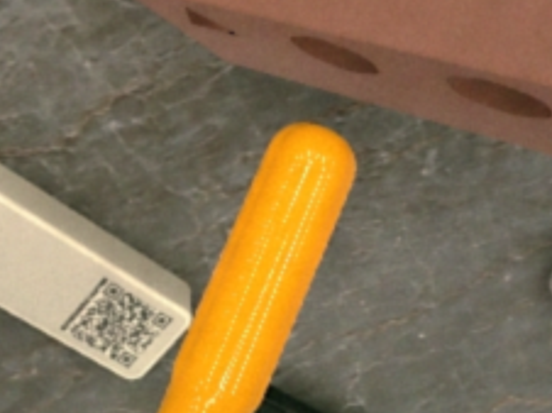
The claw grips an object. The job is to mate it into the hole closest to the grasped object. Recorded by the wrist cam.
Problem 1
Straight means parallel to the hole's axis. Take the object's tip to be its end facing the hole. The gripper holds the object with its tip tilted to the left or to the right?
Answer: The tip is tilted to the right.
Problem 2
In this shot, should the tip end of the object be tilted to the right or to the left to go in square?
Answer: It should be tilted to the left.
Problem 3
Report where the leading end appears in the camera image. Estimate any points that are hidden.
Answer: x=325, y=128
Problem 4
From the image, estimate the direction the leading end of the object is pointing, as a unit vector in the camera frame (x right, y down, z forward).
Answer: [0.40, -0.91, 0.10]
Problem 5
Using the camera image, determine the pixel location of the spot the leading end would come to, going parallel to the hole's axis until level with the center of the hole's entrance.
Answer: x=352, y=59
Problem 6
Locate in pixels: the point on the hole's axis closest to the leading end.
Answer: x=307, y=123
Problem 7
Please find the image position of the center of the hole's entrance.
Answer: x=334, y=55
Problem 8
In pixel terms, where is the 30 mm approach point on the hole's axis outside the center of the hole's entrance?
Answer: x=276, y=201
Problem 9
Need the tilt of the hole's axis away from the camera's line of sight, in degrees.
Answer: 77.4°
